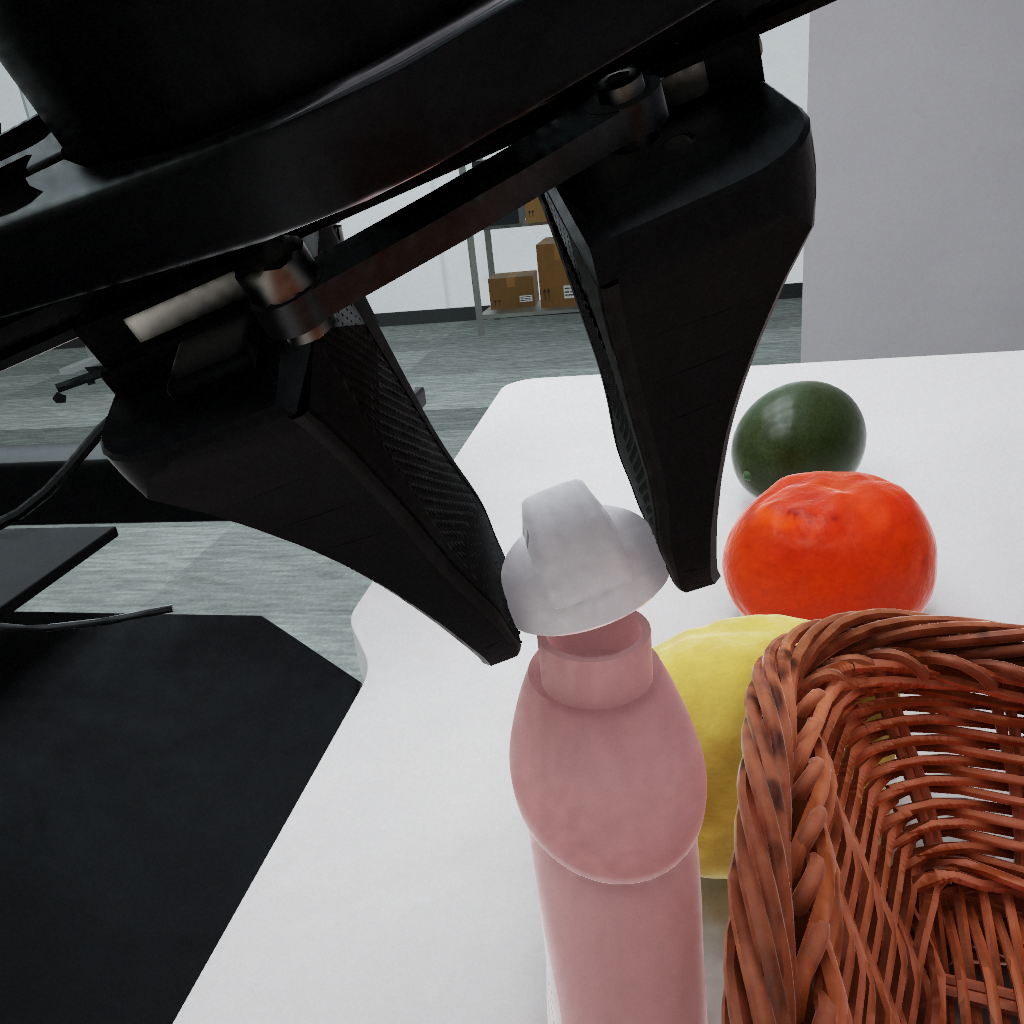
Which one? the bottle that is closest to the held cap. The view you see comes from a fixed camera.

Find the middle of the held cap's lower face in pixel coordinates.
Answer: (590, 594)
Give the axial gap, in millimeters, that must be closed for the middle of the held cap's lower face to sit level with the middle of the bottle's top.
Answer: 4.7 mm
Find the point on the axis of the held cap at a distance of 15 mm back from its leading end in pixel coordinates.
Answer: (561, 515)
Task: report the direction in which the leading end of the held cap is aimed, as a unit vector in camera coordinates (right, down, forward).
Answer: [0.34, 0.89, 0.29]
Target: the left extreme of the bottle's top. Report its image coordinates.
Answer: (536, 634)
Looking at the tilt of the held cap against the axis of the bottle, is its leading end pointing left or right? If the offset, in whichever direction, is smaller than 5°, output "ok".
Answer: right
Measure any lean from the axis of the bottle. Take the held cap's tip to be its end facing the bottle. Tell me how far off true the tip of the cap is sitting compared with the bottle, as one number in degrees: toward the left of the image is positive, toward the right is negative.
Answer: -14.4°
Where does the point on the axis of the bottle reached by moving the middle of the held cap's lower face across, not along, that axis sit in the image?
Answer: (591, 606)
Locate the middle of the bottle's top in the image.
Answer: (593, 630)
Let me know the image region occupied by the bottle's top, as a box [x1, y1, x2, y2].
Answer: [536, 602, 651, 662]
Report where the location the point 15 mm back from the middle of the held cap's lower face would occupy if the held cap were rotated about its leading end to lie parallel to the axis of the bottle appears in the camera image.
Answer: (584, 513)
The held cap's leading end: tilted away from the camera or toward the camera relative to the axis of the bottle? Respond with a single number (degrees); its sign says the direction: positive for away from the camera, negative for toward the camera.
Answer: -4.1
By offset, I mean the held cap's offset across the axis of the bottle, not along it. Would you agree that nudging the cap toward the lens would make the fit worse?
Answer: No
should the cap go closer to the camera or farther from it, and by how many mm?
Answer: closer to the camera, 4.1 mm
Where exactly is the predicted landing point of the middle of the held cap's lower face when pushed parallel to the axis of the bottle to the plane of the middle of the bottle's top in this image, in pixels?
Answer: (592, 618)
